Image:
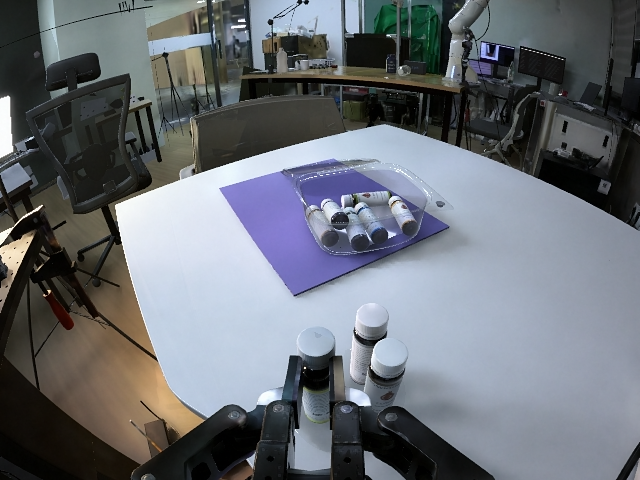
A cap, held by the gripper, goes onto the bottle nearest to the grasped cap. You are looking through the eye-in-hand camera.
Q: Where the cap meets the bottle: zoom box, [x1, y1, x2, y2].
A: [270, 310, 370, 410]
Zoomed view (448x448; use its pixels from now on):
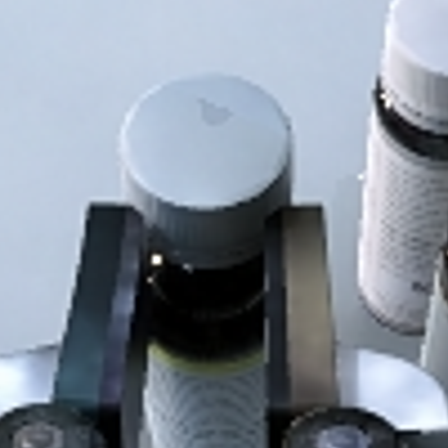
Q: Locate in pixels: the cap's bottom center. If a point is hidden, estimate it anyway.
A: x=208, y=198
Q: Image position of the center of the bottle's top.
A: x=210, y=249
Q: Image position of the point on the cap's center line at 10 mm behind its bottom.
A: x=206, y=154
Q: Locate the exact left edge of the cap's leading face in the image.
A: x=124, y=203
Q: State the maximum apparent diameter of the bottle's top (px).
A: 121 px
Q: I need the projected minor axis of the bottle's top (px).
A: 101 px
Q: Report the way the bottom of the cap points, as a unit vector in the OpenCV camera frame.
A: [0.01, 0.81, 0.58]
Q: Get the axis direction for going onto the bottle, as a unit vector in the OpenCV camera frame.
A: [0.03, 0.81, 0.58]
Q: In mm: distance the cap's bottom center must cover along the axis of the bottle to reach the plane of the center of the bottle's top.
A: 9.3 mm
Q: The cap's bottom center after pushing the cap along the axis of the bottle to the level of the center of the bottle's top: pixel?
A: x=210, y=236
